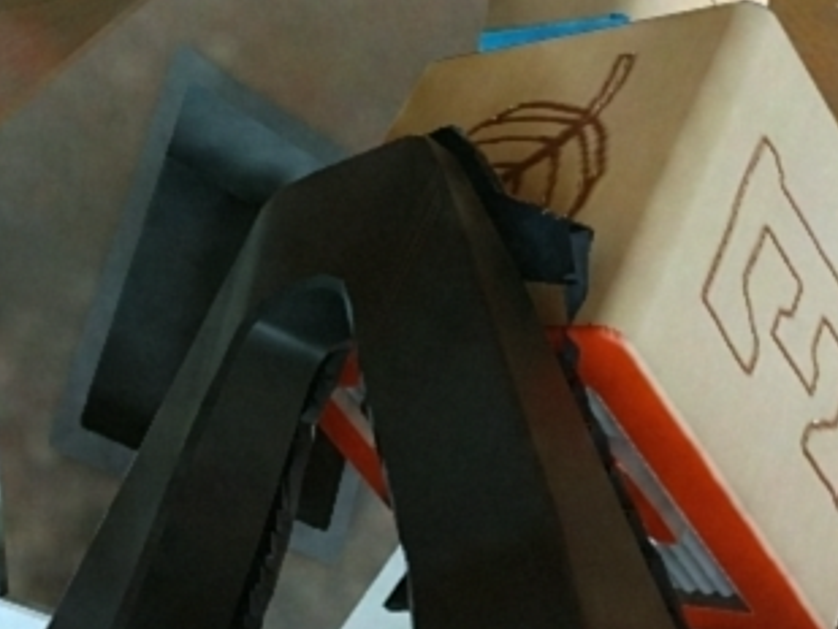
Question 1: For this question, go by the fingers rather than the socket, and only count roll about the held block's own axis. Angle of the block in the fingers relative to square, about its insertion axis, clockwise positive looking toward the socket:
+14°

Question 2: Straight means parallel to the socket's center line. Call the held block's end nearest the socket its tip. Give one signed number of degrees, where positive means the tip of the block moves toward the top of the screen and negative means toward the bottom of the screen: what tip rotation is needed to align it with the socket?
3

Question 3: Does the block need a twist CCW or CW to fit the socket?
It needs a 21° twist CCW.

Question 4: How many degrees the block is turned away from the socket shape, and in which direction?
21° clockwise

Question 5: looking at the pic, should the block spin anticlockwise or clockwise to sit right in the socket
anticlockwise
